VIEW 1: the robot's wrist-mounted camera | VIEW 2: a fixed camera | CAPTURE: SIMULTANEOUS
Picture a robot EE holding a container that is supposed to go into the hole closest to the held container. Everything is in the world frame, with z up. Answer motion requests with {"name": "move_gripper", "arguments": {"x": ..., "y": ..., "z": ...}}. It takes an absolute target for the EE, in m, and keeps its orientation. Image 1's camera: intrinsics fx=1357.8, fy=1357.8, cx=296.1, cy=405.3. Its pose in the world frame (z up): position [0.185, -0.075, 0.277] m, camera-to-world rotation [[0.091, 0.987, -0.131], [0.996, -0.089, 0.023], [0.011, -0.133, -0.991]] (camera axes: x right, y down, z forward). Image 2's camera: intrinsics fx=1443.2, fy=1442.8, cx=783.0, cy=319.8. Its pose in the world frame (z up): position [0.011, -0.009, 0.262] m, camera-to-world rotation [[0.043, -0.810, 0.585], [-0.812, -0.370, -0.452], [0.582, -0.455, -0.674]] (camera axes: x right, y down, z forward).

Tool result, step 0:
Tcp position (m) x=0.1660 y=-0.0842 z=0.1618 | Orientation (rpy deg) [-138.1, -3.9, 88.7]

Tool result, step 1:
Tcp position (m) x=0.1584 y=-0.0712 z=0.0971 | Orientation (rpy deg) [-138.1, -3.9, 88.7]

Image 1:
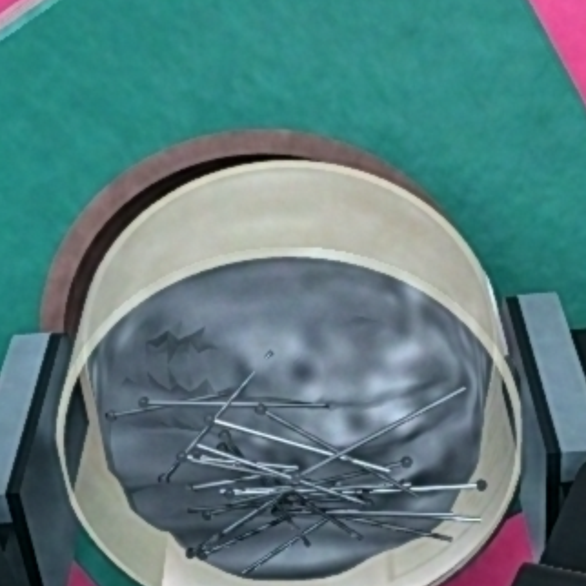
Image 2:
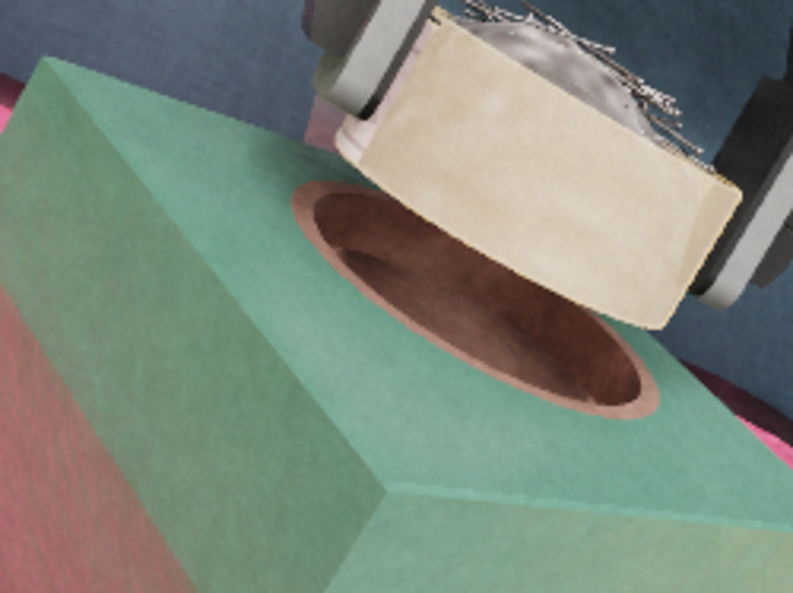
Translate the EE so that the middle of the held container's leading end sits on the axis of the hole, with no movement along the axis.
{"name": "move_gripper", "arguments": {"x": 0.1623, "y": -0.0754, "z": 0.0940}}
